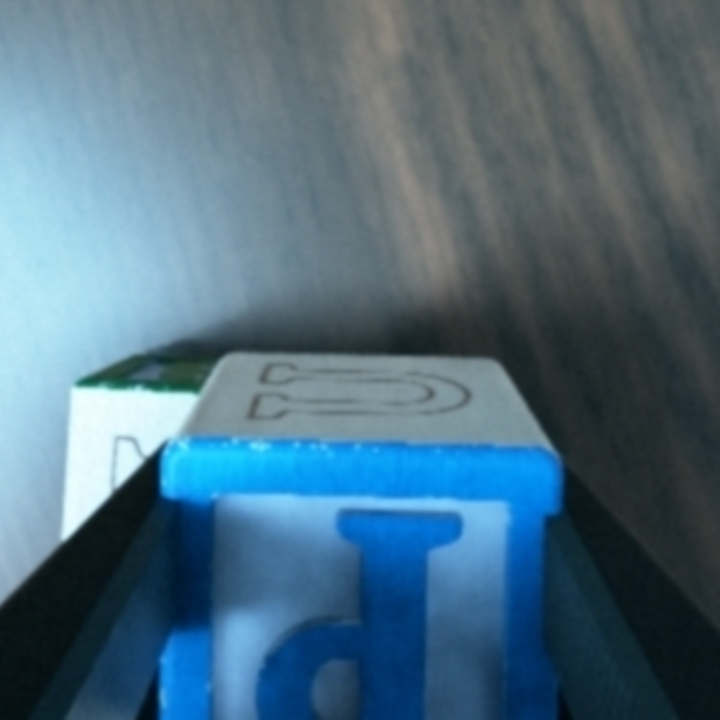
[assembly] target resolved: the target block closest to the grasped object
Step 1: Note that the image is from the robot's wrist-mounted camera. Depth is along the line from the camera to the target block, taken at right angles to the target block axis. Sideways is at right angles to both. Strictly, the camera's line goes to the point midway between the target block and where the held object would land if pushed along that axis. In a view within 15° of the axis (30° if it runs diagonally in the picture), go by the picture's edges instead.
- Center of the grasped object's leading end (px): [358, 494]
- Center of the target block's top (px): [189, 520]
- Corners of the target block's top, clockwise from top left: [69, 379], [324, 392], [313, 665], [52, 648]
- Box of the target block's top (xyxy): [52, 379, 324, 665]
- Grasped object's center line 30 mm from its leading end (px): [357, 640]
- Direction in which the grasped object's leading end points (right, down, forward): [0.04, -0.04, 1.00]
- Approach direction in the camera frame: [0.05, 0.08, 1.00]

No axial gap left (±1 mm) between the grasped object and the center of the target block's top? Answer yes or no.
No
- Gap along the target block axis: 7.7 mm
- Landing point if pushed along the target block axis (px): [358, 476]
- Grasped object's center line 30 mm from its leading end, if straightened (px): [356, 594]

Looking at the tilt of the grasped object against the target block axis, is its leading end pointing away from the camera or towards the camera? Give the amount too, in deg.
Towards, 6°

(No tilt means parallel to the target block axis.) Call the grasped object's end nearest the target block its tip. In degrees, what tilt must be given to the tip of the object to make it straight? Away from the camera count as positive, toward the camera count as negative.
+6°

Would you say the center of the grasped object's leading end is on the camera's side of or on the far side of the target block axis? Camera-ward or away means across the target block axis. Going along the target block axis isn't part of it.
Camera's side

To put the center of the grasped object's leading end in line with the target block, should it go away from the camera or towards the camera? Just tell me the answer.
Away

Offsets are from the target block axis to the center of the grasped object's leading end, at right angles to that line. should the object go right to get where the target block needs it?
no

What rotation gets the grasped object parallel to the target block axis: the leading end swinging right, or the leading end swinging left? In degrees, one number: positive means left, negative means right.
-2

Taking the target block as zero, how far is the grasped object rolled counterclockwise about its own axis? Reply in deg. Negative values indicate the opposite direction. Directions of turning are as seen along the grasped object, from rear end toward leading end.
1

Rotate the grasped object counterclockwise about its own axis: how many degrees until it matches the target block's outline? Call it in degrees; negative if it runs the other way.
-1
